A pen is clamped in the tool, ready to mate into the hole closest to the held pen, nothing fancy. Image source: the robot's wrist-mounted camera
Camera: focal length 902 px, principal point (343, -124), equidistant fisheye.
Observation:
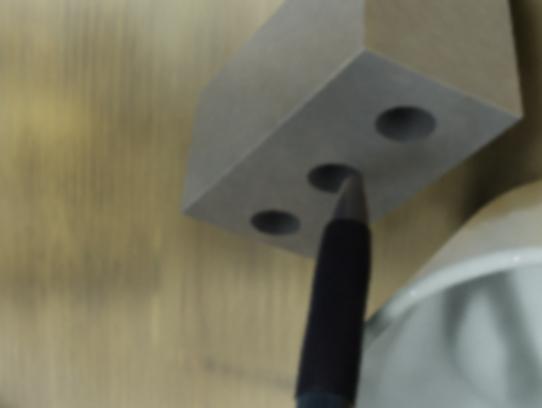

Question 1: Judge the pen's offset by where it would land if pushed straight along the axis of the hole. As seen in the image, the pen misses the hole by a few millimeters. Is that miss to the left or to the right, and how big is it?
To the right, 4.1 mm
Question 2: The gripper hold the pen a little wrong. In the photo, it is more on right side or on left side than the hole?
Right side
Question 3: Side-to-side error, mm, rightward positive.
4.1 mm
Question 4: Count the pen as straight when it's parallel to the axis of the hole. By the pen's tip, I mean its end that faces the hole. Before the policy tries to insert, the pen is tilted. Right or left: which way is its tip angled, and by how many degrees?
Right, 4.6 degrees
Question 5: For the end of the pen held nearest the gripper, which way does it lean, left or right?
left
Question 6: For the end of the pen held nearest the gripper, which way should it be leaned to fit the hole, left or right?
right
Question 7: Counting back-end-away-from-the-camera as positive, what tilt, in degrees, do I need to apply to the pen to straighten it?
8.1 degrees
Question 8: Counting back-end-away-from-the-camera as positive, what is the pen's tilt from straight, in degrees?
-8.1 degrees
